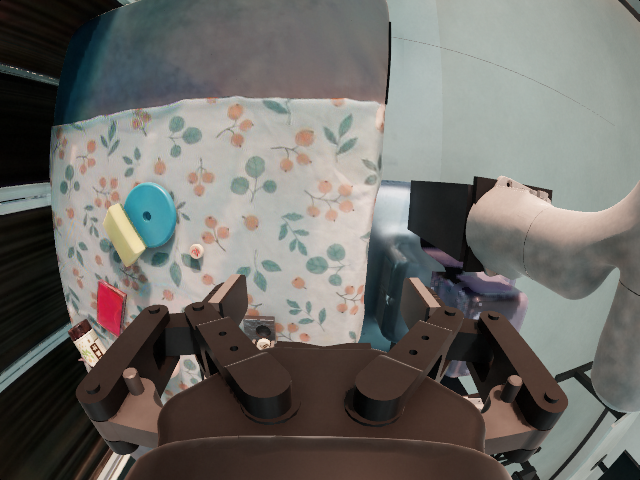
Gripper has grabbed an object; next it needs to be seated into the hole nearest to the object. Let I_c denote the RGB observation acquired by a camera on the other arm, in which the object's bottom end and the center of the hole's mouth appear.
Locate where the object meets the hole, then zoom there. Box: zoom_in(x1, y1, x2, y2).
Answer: zoom_in(210, 280, 310, 380)
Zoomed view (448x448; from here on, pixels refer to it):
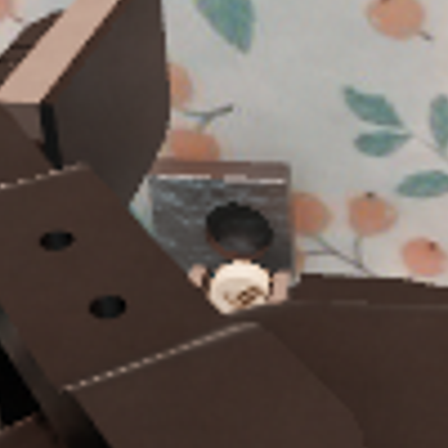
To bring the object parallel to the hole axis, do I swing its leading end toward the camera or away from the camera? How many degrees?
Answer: Can't tell exactly from this view: somewhere between 26° toward and 4° away. A closer look or another angle would help.
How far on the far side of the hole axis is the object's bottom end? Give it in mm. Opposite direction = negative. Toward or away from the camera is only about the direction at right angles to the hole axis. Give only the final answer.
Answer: 7.0
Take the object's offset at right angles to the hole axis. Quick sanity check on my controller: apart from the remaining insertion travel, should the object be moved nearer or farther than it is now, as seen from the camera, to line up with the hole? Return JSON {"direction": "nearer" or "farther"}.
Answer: {"direction": "nearer"}
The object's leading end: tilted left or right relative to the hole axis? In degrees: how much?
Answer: Unclear from this view: somewhere between 18° left and 13° right. A closer look or another angle would help.
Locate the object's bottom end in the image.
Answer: x=244, y=288
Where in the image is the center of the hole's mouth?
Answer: x=238, y=233
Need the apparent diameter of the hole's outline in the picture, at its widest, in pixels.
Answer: 70
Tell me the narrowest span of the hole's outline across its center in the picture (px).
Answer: 56
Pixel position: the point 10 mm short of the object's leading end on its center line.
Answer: x=240, y=302
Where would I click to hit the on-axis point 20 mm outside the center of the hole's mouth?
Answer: x=229, y=260
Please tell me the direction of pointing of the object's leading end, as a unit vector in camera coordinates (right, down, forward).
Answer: [-0.05, -0.20, 0.98]
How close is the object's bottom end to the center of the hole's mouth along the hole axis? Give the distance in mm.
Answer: Can't tell exactly at this size: roughly 19 to 70 mm. A closer look would help.
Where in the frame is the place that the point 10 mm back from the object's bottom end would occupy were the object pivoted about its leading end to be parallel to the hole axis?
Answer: x=239, y=302
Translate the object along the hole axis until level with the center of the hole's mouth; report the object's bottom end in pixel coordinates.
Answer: x=254, y=253
